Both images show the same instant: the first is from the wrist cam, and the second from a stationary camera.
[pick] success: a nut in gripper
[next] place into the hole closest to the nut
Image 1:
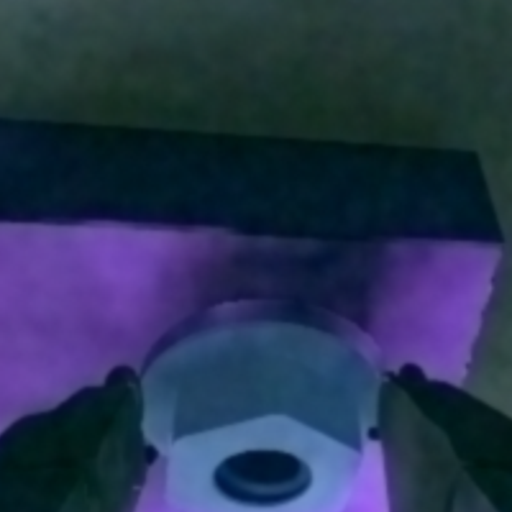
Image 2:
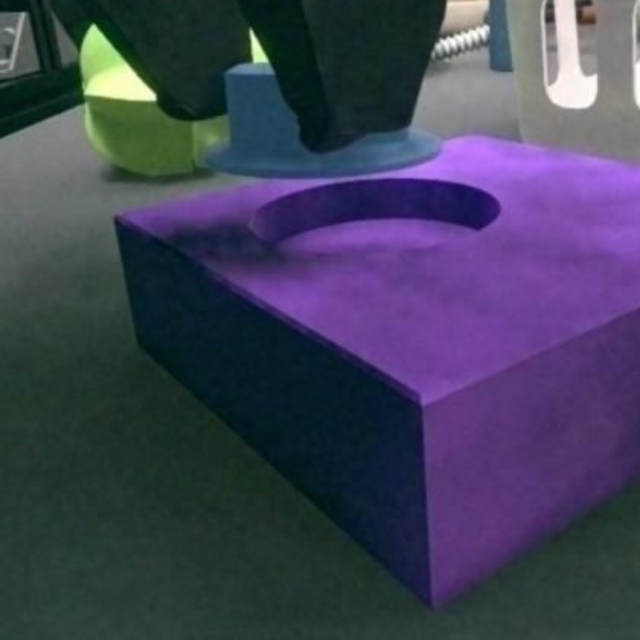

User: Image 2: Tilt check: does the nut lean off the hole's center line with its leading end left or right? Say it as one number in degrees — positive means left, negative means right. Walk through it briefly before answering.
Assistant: Leading end at [324, 155]
10 mm back along its center line: [320, 83]
If it were straight, that would be at [317, 84]
The difference has a component of 2.1 px right
At about 7.23 px/mm, that's 2.1 / 7.23 = 0.3 mm
Its tail end leans asin(0.3 / 10) = 2° that way, so its leading end points left
Answer: +2

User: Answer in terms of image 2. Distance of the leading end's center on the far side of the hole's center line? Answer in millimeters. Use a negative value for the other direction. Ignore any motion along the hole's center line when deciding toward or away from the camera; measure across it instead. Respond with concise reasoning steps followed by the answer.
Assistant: Image 2: leading end at [324, 155], hole at [375, 210]
Image 1: leading end at [262, 404], hole at [266, 392]
Let g be the gap along the axis, d the offset away from image 2's camera, and s the offset to the right in image 2
s ≈ -6.9 mm
In image 2 it looks 8.3 mm out along the axis: 0.96 g + 0.29 d + 0.01 s = 8.3
In image 1 it looks -0.5 mm across the axis (right is positive): 0.81 d - 0.58 s = -0.5
Solving: g = 10.4 mm, d = -5.6 mm
Answer: -5.6

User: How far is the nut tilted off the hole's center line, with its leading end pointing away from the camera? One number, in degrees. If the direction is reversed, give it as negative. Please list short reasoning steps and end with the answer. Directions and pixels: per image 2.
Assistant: If it were straight, the nut would be seen about 77° from end-on
It's seen about 79° from end-on
Its tail end leans 79 - 77 = 2° away from the camera, so its leading end points towards the camera
Answer: -2

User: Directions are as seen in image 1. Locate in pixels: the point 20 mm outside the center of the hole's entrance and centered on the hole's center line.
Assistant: [265, 499]

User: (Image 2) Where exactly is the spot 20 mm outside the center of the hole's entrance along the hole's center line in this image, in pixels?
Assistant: [366, 78]

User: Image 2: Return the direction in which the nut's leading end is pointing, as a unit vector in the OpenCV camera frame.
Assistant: [0.03, 0.94, 0.34]

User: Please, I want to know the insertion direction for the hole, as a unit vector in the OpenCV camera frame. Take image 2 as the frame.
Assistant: [0.05, 0.93, 0.37]

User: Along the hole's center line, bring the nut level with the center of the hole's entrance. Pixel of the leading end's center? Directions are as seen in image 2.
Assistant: [330, 224]

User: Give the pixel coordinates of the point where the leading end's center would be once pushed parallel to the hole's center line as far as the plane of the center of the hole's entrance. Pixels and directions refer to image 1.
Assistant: [263, 351]

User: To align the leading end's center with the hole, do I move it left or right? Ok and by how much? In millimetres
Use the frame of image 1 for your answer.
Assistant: 0.6 mm right
